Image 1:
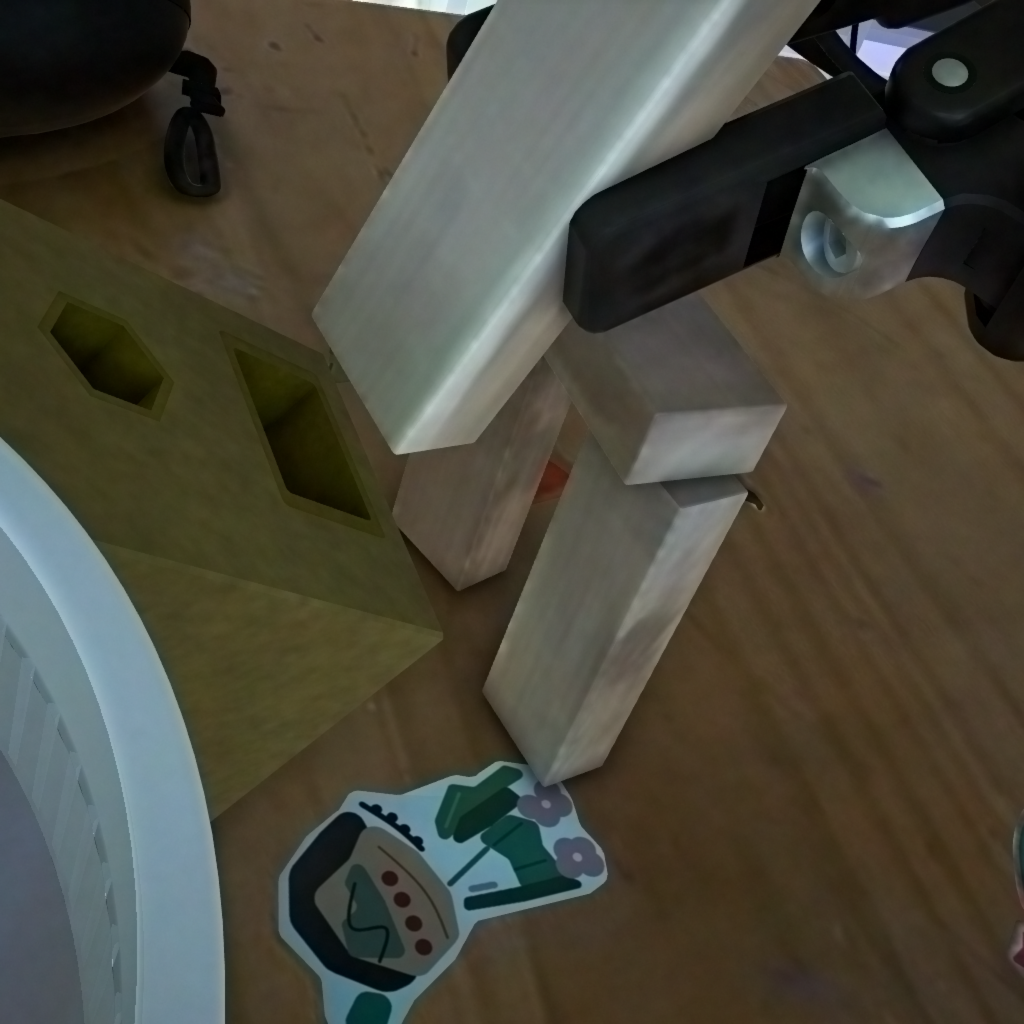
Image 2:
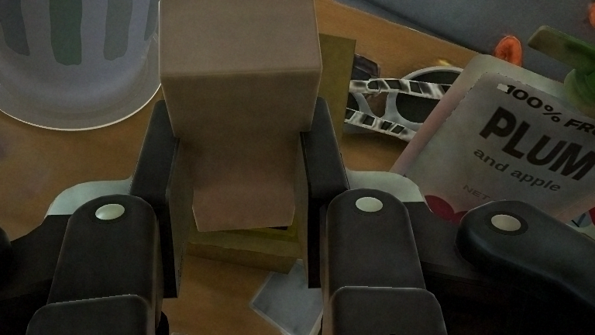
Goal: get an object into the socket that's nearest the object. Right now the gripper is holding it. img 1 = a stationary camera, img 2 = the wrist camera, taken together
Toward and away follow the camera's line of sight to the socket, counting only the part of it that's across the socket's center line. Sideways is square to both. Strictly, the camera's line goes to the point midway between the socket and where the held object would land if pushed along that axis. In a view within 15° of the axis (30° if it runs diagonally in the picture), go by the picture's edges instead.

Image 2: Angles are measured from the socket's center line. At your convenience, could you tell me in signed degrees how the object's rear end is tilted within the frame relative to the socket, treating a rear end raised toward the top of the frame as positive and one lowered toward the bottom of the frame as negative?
+21.2°
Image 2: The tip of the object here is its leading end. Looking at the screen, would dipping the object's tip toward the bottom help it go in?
No
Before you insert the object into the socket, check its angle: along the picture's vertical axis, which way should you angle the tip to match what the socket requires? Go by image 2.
Up
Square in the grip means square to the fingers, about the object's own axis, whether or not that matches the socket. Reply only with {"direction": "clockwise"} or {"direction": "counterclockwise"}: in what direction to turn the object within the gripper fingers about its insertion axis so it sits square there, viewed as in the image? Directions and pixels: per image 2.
{"direction": "clockwise"}
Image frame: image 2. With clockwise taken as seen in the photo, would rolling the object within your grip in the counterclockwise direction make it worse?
Yes
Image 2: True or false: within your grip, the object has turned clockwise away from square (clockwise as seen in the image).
False
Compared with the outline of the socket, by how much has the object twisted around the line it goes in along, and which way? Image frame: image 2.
Anticlockwise, 12.3°.
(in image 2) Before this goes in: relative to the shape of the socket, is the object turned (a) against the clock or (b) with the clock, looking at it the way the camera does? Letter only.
a
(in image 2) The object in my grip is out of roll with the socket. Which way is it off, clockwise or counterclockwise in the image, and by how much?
Counterclockwise, by 12.3°.
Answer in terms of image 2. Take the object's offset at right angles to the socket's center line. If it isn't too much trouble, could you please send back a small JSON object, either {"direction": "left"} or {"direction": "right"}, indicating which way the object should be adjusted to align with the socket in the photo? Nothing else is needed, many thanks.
{"direction": "right"}
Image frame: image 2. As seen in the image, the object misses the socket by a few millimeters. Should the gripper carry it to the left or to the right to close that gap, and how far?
To the right, 3.0 mm
